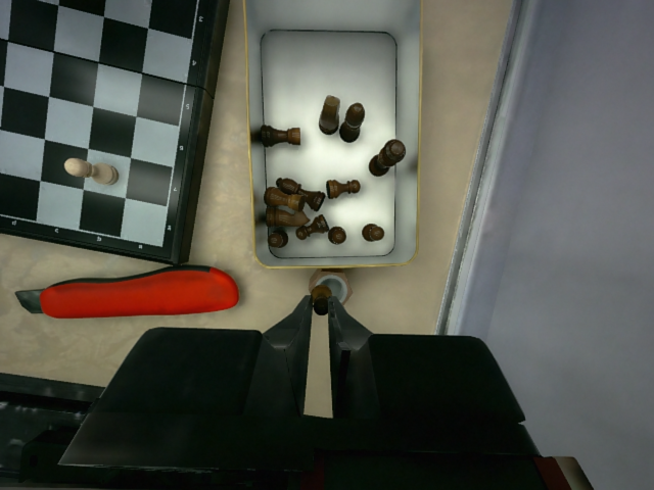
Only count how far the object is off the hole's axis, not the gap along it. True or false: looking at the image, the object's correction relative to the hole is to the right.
True
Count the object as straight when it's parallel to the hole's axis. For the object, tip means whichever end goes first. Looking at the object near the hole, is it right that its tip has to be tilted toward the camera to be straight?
No
